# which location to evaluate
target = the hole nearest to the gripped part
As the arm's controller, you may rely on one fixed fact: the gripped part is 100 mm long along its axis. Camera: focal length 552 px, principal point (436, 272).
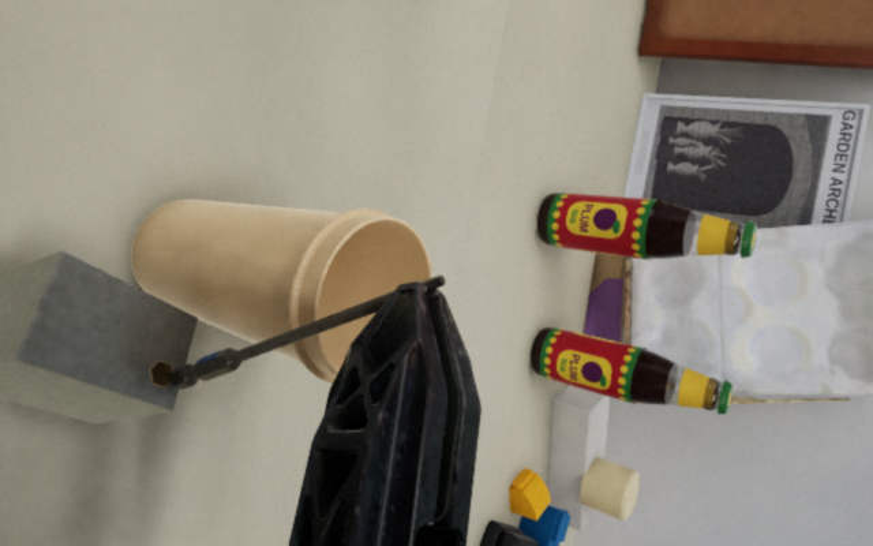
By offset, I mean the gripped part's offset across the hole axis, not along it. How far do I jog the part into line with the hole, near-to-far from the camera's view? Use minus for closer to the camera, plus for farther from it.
-4.0 mm
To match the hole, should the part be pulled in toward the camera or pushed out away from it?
Pulled in
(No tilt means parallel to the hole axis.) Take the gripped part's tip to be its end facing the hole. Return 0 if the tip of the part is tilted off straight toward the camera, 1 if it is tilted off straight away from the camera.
1
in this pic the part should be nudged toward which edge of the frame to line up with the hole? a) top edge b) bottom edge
a
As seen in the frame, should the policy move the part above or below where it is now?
Above
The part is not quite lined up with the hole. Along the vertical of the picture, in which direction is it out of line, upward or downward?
Downward
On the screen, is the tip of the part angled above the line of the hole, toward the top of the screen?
No
